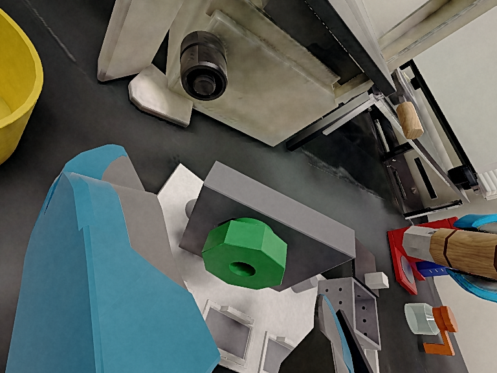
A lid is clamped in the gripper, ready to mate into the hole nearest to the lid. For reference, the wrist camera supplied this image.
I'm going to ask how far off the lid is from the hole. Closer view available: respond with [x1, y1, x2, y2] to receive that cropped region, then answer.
[180, 150, 360, 330]
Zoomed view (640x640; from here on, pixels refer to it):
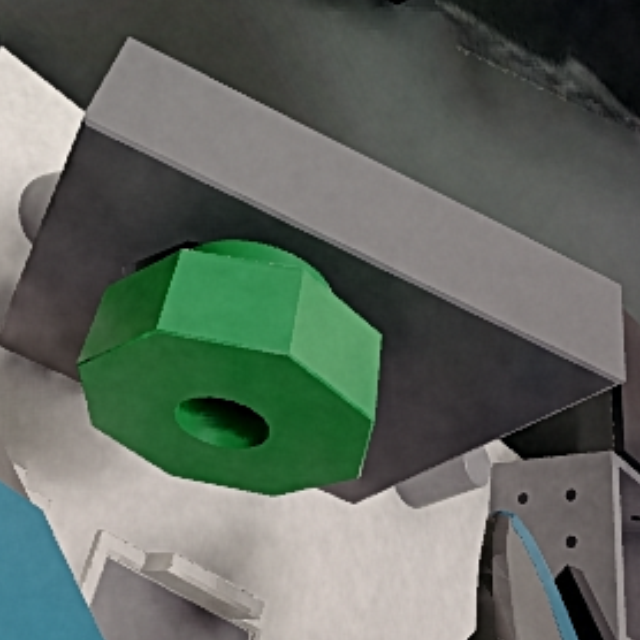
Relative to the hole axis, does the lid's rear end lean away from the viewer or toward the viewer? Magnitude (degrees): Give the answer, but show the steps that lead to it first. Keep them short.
Leading end at (250, 295)
20 mm back along its center line: (226, 404)
If it were straight, that would be at (215, 407)
The difference has a component of 4.8 px toward the viewer
At about 2.78 px/mm, that's 4.8 / 2.78 = 1.7 mm
Its rear end leans asin(1.7 / 20) = 5° that way, so its leading end points away from the viewer
Answer: toward, 5 degrees
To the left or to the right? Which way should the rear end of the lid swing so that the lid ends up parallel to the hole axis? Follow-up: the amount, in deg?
left, 4 degrees
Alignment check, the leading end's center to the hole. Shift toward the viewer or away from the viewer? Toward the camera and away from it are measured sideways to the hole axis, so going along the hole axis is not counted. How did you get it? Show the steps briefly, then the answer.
Leading end at (250, 295), hole at (243, 324)
Gap along the axis ≈ 4.4 mm
Pushed straight in, it lands at (257, 273)
Its miss has a component of 52.9 px toward the viewer
Scale that way ≈ 2.89 px/mm
Offset = 52.9 / 2.89 = 18.3 mm
Answer: away
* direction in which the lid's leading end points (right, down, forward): [0.19, -0.66, 0.73]
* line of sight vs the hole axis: 61 degrees
